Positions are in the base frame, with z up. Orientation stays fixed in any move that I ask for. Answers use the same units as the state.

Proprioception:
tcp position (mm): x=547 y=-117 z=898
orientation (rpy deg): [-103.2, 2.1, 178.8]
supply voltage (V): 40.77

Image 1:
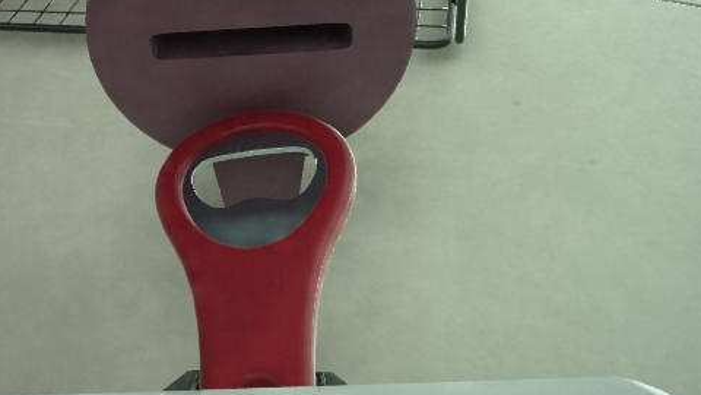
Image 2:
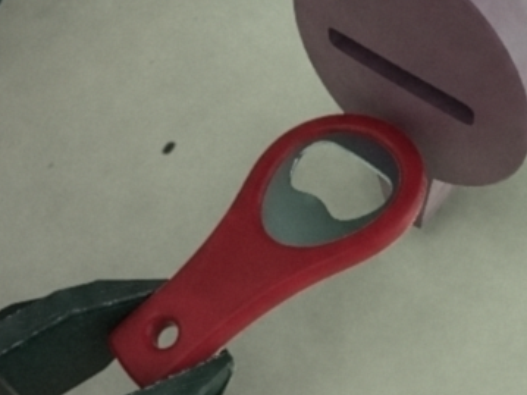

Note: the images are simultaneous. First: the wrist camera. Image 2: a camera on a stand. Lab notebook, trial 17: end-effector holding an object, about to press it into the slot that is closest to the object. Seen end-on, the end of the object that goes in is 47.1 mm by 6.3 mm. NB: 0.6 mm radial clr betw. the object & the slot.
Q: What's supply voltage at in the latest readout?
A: 40.77 V
